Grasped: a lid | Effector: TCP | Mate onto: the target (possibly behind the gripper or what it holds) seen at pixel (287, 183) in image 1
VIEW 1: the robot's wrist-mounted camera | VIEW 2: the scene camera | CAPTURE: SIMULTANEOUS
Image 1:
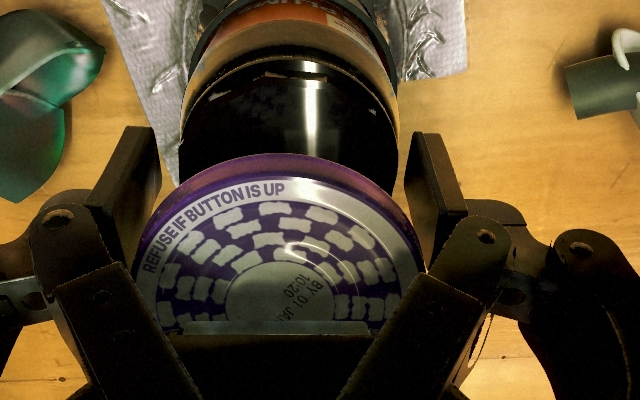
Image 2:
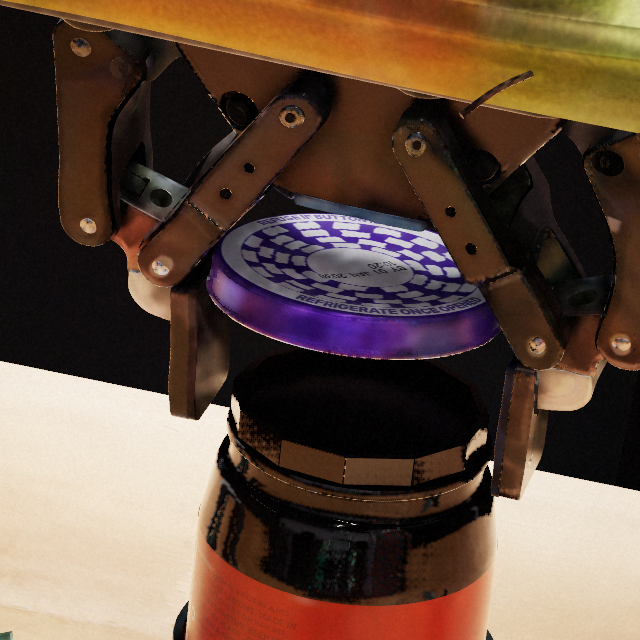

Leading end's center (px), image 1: [281, 286]
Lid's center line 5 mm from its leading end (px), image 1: [280, 299]
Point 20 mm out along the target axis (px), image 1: [285, 222]
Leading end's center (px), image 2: [355, 301]
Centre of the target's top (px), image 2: [361, 397]
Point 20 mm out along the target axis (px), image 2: [370, 319]
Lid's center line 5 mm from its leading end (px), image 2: [358, 280]
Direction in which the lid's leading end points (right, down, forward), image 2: [-0.12, 0.92, 0.37]
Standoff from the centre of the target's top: 29 mm
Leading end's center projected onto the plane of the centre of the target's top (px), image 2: [342, 417]
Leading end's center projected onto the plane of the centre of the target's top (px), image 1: [284, 220]
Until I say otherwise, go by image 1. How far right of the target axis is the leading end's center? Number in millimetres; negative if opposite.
0
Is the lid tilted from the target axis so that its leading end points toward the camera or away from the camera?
Away
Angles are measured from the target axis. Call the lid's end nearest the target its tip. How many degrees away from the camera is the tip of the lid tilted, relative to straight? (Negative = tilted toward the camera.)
4°
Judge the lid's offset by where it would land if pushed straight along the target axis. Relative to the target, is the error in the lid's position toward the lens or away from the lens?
Away from the lens
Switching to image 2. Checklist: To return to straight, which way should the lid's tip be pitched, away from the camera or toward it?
The tip should be pitched 4° away from the camera.
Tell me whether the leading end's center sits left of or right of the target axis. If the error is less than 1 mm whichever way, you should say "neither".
Left
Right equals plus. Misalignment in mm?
-4 mm
